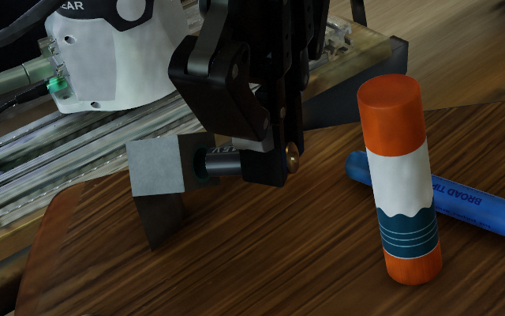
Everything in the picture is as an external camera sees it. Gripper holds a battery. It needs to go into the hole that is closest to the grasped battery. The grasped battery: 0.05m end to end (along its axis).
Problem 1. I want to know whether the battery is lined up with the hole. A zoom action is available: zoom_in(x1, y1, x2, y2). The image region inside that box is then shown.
zoom_in(150, 50, 320, 220)
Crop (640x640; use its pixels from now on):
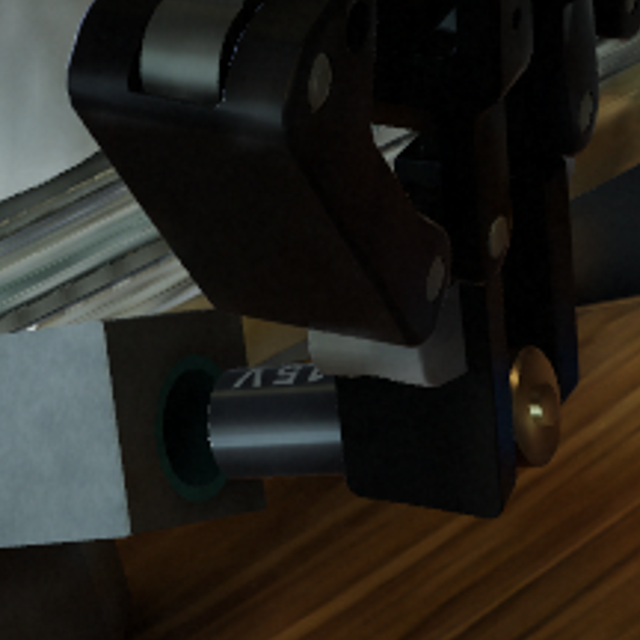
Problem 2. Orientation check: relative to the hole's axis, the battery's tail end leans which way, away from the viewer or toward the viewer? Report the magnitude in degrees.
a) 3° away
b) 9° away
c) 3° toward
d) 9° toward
b
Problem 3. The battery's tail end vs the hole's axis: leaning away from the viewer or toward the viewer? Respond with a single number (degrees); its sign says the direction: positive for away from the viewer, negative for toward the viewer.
9
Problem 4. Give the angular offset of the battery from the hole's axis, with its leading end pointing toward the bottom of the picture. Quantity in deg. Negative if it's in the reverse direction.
-2
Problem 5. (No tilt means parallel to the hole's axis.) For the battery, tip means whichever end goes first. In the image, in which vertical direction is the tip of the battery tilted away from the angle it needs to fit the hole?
Up
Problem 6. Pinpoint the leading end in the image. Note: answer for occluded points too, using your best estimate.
[229, 423]
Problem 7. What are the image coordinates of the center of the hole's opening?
[196, 427]
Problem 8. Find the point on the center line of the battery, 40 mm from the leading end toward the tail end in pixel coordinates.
[484, 406]
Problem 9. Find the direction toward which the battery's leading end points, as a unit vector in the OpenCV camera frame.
[-0.86, 0.06, 0.51]
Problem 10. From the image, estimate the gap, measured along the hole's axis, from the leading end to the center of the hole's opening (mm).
6.4 mm
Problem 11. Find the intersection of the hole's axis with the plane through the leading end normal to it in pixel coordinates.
[230, 423]
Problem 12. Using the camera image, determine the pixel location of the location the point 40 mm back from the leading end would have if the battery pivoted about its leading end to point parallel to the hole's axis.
[457, 398]
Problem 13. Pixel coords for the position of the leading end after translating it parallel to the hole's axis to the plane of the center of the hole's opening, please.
[194, 427]
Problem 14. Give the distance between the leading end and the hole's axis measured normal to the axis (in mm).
0.3 mm
